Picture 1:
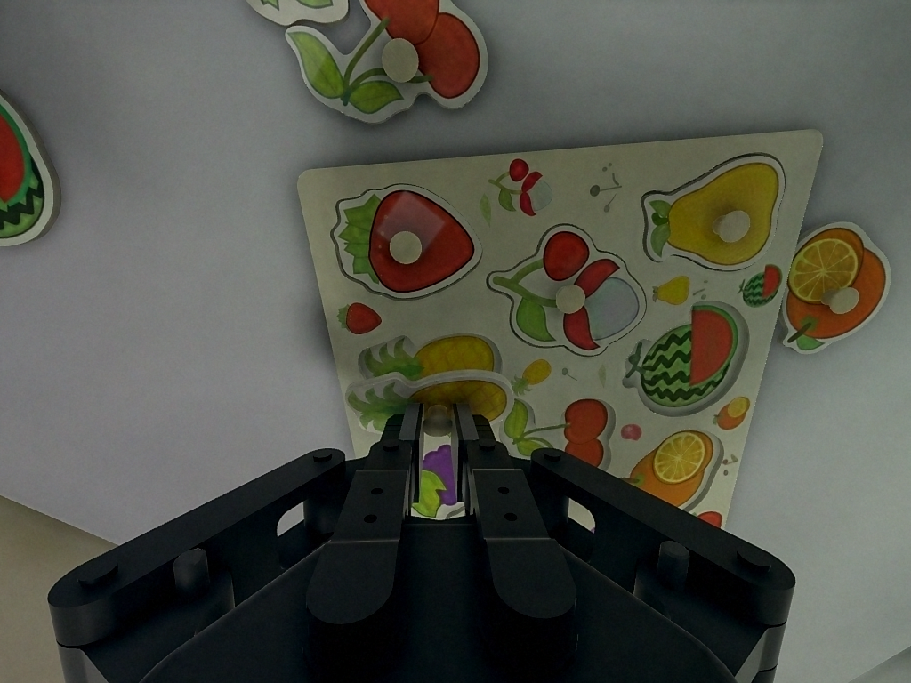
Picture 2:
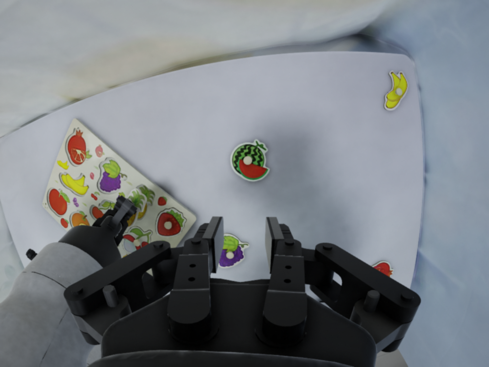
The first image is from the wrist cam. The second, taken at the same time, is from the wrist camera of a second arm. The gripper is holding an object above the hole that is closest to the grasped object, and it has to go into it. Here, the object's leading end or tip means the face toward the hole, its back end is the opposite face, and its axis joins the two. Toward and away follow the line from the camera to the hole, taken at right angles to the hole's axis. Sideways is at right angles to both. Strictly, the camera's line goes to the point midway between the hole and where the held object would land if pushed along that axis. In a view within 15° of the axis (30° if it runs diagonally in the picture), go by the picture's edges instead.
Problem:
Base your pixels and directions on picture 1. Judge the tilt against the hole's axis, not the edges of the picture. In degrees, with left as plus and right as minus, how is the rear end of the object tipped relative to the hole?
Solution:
+2°
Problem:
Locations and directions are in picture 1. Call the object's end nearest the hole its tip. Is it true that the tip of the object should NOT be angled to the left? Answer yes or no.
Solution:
no
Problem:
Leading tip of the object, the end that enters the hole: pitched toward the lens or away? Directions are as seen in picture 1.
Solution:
Toward the lens
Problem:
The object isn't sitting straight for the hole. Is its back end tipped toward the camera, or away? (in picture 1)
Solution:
Away
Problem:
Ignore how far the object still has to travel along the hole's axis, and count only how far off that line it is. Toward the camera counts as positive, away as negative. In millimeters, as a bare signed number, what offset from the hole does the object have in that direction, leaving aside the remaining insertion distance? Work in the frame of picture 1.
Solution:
2.0
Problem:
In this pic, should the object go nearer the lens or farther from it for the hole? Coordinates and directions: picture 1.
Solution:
Farther
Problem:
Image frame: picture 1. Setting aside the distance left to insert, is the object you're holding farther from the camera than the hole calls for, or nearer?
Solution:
Nearer
